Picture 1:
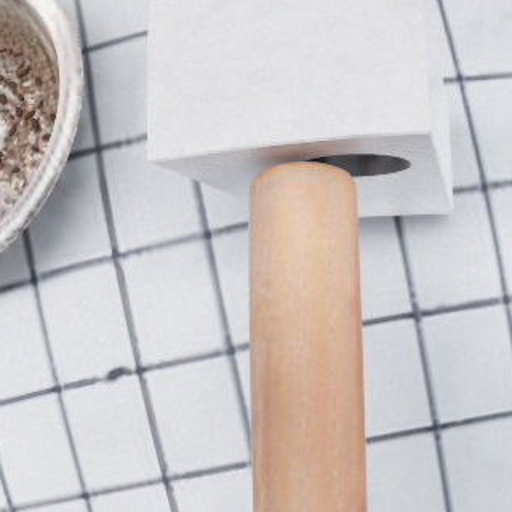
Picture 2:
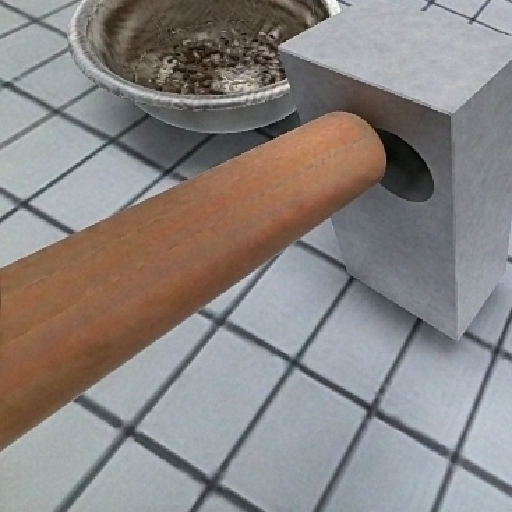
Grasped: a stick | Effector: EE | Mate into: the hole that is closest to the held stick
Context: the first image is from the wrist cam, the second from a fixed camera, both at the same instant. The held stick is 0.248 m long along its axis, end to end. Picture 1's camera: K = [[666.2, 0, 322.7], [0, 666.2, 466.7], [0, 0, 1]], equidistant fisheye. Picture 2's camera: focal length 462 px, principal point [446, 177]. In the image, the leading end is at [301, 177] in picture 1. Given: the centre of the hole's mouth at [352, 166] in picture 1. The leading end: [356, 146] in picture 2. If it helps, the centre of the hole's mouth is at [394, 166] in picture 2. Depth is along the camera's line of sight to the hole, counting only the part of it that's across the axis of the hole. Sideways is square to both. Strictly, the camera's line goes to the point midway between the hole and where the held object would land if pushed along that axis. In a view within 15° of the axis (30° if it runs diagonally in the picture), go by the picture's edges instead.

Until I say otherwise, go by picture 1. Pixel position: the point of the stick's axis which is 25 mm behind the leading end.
[303, 269]

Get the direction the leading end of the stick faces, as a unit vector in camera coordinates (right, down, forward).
[-0.03, -1.00, -0.01]

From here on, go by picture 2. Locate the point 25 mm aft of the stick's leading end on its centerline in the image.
[296, 181]

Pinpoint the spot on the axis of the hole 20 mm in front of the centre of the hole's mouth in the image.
[351, 206]

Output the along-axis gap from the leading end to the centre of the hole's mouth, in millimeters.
3

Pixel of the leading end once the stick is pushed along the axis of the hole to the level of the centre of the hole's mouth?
[363, 141]

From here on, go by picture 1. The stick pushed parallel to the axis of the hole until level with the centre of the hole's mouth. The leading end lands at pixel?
[301, 166]

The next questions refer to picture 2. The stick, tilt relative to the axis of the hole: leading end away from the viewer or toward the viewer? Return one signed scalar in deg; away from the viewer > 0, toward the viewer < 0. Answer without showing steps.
+11

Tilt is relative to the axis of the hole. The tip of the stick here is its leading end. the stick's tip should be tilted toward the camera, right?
yes

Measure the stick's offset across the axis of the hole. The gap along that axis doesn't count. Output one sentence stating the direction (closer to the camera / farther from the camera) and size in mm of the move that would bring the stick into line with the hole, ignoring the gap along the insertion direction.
Move it 4 mm closer to the camera.

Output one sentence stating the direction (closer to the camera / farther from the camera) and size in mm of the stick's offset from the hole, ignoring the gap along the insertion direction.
The stick is 4 mm farther from the camera.

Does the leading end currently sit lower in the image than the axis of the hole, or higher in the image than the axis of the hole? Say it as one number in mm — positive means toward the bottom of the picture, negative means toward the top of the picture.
-13

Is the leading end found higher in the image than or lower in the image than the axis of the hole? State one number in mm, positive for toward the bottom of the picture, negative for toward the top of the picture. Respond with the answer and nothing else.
-13

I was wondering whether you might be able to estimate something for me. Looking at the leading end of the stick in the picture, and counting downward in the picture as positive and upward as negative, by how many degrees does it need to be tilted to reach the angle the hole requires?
-6°

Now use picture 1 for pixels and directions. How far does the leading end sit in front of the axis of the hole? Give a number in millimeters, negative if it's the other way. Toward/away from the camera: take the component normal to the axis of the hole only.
+2

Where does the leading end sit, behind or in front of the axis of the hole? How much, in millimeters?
2 mm in front
